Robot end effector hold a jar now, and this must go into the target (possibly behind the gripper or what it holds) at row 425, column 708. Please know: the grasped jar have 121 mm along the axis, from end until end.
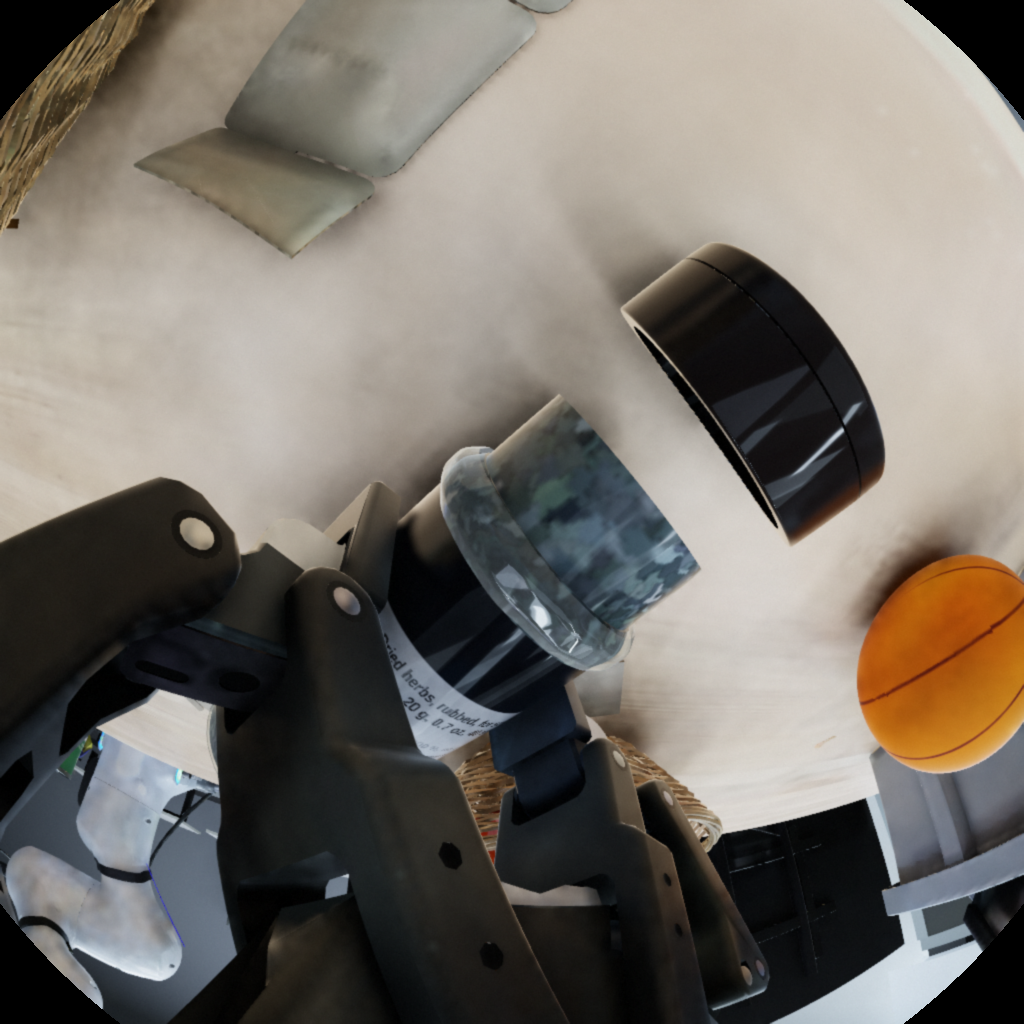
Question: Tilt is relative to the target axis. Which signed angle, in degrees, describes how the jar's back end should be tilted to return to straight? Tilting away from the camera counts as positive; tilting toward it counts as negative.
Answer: +11°
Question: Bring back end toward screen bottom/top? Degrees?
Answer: Toward screen top, 4°
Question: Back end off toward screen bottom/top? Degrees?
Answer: Toward screen bottom, 4°
